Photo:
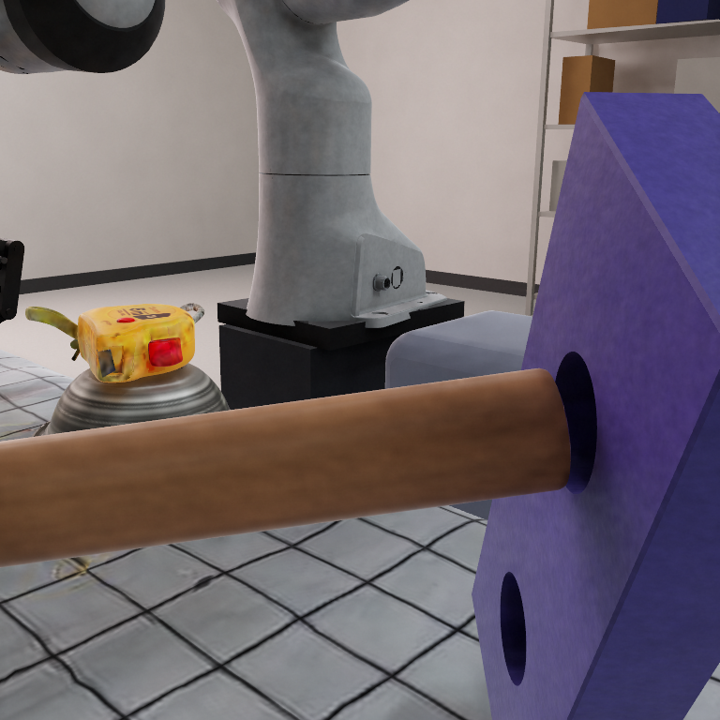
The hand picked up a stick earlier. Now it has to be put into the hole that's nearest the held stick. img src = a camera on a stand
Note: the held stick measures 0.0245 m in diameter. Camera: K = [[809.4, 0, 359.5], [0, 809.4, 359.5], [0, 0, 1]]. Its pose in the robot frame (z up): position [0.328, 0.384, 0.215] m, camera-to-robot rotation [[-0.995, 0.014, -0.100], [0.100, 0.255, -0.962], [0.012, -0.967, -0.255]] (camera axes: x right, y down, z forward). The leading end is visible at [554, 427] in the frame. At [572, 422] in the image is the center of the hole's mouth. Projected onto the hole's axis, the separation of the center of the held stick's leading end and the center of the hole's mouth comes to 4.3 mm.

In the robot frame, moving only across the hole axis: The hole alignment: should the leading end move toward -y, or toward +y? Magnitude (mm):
-y, 2.0 mm
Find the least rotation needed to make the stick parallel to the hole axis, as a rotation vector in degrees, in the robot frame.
[0, -8, 0]
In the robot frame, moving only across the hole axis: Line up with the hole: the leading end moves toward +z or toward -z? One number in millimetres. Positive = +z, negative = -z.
0.4
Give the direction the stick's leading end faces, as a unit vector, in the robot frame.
[-0.99, 0.05, 0.14]
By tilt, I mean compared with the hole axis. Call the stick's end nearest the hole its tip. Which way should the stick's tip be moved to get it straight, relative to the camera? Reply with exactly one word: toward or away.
away
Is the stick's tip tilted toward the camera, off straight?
Yes.
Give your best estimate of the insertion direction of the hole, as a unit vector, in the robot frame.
[-1.00, 0.05, 0.00]
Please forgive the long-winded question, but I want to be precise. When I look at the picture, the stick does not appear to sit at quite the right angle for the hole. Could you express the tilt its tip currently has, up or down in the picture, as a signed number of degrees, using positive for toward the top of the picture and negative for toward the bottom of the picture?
+7.5°
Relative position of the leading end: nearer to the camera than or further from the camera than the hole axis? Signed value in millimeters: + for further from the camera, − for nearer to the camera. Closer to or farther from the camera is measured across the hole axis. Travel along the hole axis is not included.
-1.7
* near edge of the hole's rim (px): [597, 422]
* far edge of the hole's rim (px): [552, 422]
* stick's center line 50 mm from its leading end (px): [306, 461]
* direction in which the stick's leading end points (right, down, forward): [0.99, -0.13, 0.02]
